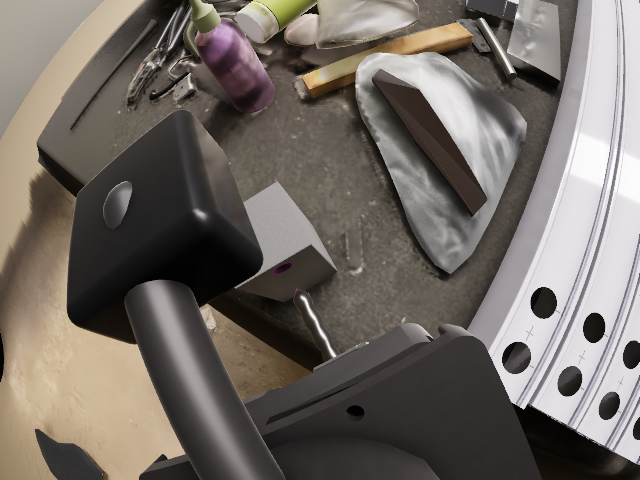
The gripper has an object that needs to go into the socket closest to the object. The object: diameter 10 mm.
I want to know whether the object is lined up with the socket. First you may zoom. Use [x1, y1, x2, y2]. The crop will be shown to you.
[250, 230, 370, 350]
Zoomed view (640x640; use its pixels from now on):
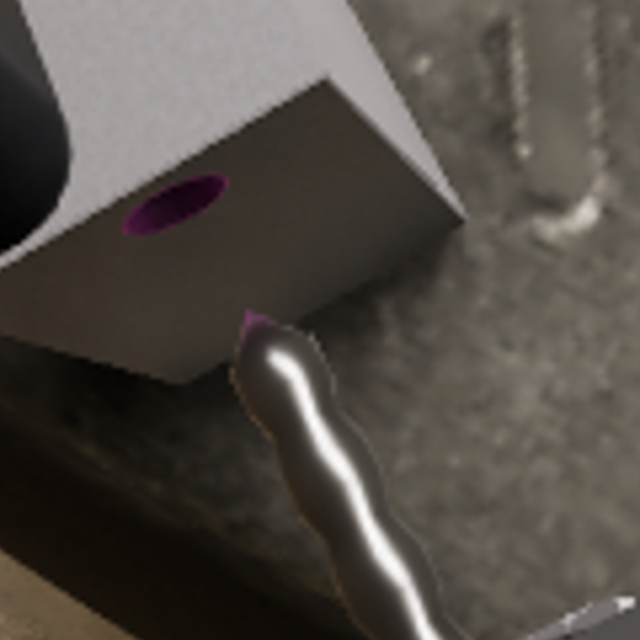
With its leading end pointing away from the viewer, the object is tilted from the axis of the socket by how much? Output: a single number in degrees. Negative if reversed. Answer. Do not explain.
1
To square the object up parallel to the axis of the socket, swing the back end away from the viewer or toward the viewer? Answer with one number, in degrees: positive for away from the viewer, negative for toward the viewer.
1
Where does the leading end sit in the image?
(247, 310)
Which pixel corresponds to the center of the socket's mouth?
(175, 205)
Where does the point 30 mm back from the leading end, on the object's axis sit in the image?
(377, 562)
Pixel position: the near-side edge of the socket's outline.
(167, 189)
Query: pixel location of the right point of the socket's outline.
(225, 181)
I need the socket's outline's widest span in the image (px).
109 px
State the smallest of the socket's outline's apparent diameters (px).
35 px
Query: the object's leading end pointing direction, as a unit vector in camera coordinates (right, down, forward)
[-0.46, -0.81, 0.36]
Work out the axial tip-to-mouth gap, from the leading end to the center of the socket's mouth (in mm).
13.9 mm
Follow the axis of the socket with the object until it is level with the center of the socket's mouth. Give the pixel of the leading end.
(191, 198)
